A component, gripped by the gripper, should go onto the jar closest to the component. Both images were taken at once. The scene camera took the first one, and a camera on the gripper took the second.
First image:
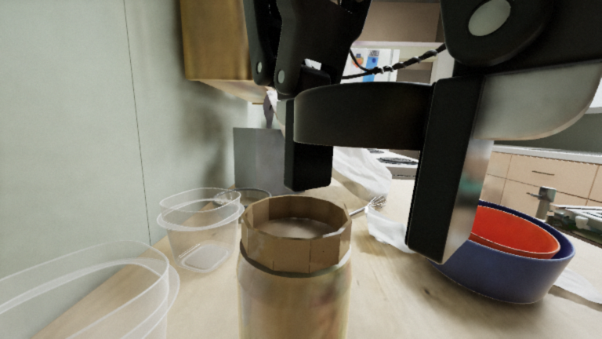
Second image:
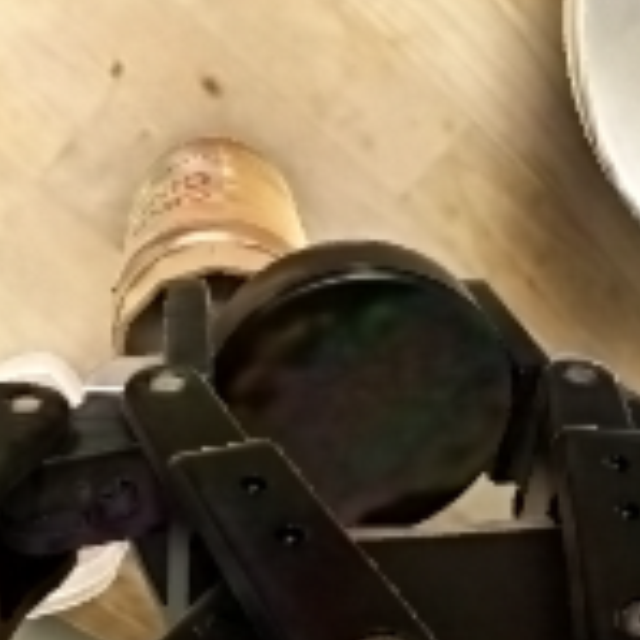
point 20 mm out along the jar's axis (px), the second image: (225, 416)
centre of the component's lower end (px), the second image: (348, 374)
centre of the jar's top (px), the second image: (221, 363)
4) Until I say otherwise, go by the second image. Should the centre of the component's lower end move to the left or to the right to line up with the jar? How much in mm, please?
left, 21.7 mm
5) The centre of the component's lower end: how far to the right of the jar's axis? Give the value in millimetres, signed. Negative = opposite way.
21.7
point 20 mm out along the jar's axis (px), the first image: (299, 162)
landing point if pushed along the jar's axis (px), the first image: (358, 222)
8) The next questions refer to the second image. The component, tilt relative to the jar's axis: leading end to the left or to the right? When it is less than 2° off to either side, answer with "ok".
ok
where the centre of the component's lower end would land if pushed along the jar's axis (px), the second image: (324, 305)
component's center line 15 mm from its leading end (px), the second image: (363, 422)
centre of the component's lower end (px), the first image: (365, 145)
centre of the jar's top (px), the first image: (297, 211)
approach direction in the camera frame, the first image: [-0.03, 0.98, 0.20]
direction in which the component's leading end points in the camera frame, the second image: [0.00, -0.29, 0.96]
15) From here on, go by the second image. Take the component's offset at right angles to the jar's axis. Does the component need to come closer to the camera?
No.
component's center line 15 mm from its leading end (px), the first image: (369, 98)
